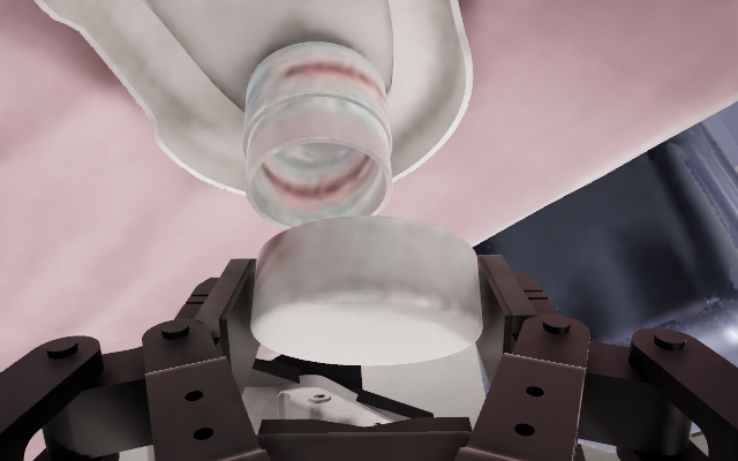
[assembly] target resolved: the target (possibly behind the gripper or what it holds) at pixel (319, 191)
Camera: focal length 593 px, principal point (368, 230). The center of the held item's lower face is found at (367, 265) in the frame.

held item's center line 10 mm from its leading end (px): (366, 303)
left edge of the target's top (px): (244, 195)
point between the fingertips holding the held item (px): (367, 295)
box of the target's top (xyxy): [246, 138, 392, 234]
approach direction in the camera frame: [-0.08, -0.80, 0.59]
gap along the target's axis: 36.7 mm
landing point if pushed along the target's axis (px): (357, 160)

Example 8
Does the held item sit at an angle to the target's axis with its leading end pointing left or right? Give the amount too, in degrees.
right, 4°

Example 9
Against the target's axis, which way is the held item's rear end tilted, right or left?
left

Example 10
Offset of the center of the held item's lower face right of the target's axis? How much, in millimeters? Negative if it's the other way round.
+11.9

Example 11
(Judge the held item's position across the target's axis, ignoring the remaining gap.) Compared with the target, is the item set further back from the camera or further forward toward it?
Further forward

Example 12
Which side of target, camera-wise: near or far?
Near.

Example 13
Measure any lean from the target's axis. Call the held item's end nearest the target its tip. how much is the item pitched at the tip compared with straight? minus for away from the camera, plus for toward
+10°

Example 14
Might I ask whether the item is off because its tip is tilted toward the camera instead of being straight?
Yes
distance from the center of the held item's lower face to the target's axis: 17.5 mm
